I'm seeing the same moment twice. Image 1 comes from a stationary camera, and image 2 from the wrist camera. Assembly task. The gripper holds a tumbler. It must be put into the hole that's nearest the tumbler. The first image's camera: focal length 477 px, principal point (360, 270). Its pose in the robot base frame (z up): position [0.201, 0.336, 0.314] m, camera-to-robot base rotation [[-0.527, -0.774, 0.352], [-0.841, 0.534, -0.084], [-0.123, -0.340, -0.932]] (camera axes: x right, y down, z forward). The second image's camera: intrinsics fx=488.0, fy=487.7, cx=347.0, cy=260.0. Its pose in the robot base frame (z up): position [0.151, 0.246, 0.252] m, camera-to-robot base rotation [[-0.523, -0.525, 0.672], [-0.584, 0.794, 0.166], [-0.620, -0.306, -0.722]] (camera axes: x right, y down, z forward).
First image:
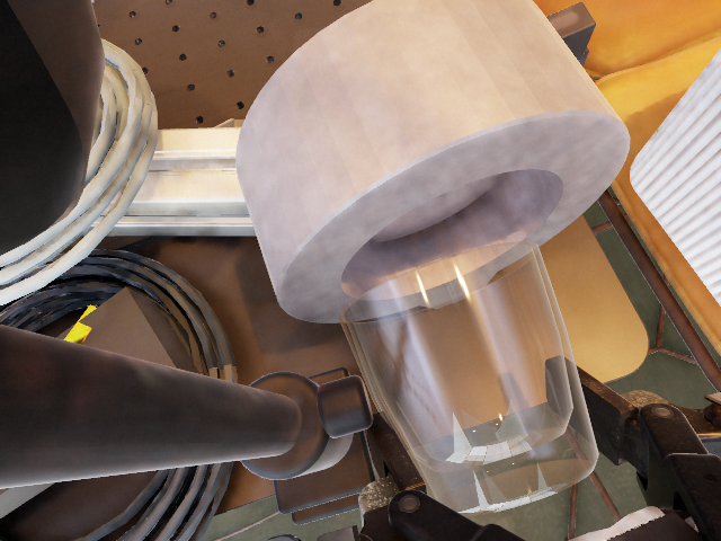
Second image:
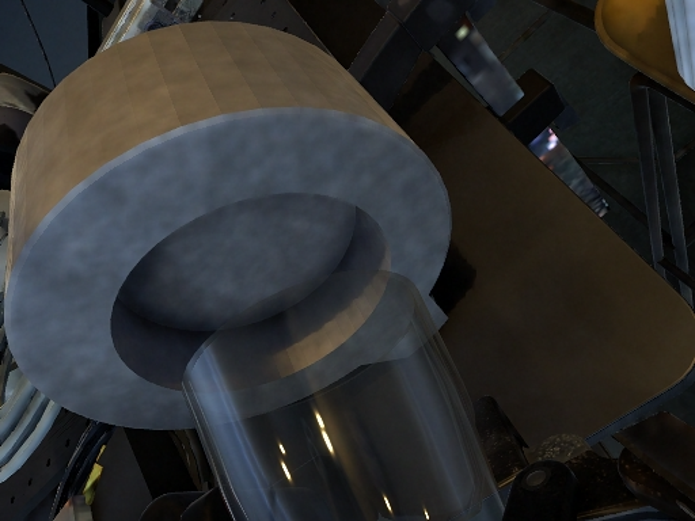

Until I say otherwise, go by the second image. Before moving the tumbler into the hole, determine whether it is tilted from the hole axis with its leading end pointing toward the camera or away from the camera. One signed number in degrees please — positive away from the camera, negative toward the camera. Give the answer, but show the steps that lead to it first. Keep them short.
Leading end at (310, 352)
50 mm back along its center line: (381, 517)
If it were straight, that would be at (381, 512)
The difference has a component of 5.2 px away from the camera
At about 1.0 px/mm, that's 5.2 / 1.0 = 5.2 mm
Its back end leans asin(5.2 / 50) = 6° that way, so its leading end points toward the camera
=> -6

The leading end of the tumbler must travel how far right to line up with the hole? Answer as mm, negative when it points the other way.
-6.9

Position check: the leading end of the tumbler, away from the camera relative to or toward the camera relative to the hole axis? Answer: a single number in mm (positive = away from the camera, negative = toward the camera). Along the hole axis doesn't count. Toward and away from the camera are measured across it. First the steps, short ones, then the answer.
The second image: leading end at (310, 352), hole at (265, 308)
The first image: leading end at (437, 287), hole at (451, 245)
Let g be the gap along the axis, d the offset away from the second image's camera, and s the offset to the right in the second image
s ≈ 6.9 mm
In the second image it looks 17.8 mm out along the axis: 0.79 g + 0.62 d - 0.02 s = 17.8
In the first image it looks -11.4 mm across the axis (right is positive): -0.73 d + 0.68 s = -11.4
Solving: g = 5.4 mm, d = 22.0 mm
=> 22.0
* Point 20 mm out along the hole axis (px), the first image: (477, 298)
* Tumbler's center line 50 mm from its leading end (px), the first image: (487, 421)
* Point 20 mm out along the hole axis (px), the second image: (288, 365)
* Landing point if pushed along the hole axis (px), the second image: (303, 338)
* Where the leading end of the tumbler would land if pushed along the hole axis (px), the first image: (431, 275)
